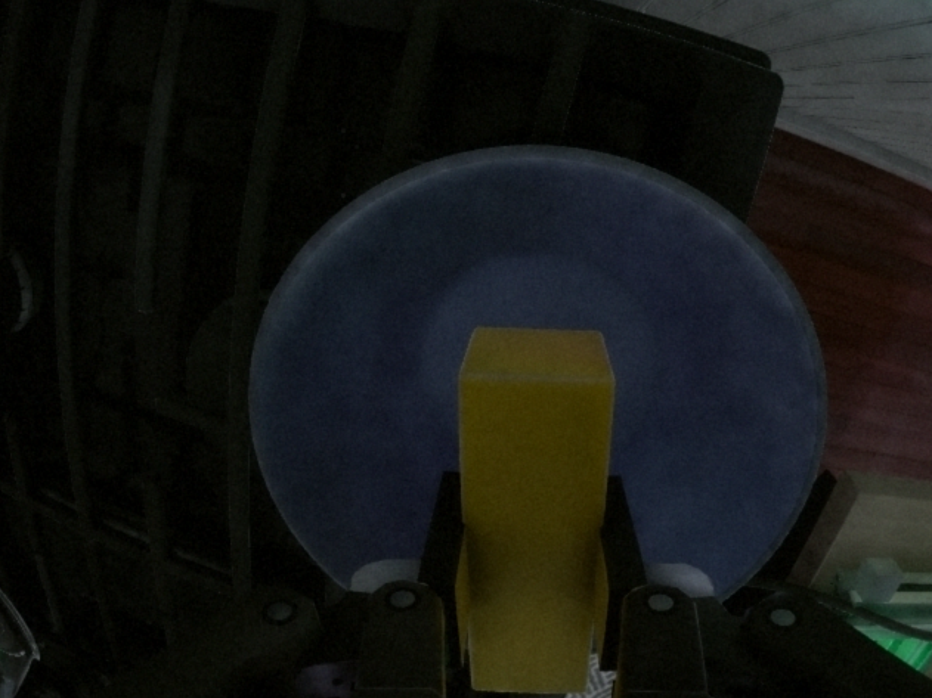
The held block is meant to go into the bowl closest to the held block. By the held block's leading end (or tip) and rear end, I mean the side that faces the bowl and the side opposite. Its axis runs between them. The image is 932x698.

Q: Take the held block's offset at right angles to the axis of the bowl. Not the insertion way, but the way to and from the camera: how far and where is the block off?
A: 8.6 mm too close to the camera

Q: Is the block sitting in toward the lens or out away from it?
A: in
